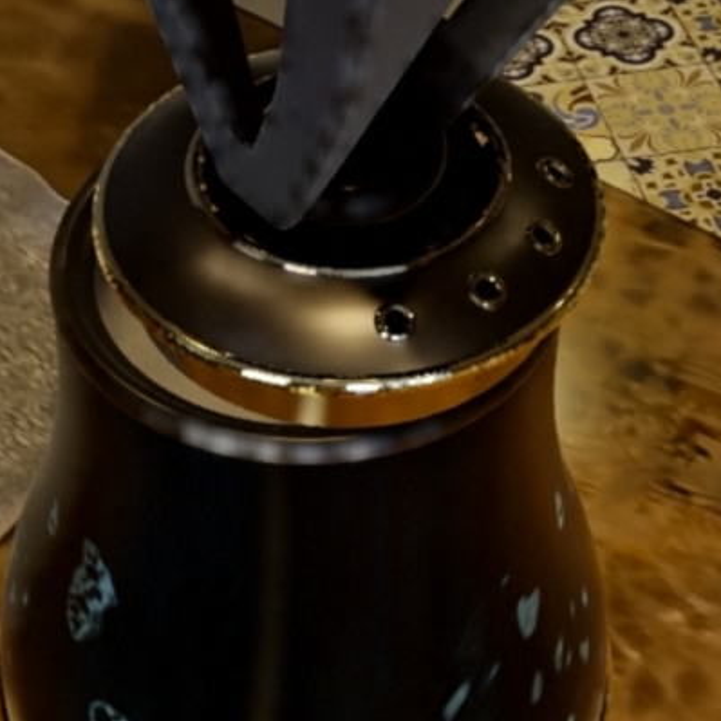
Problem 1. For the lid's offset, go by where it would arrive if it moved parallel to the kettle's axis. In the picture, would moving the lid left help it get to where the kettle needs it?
Yes
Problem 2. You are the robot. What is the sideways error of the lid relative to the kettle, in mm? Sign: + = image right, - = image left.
+6.4 mm
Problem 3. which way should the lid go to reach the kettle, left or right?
left
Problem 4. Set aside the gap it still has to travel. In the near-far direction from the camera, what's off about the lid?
It's too near the camera.
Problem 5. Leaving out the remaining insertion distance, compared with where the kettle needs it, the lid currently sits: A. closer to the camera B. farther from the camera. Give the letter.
A
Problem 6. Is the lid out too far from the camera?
No
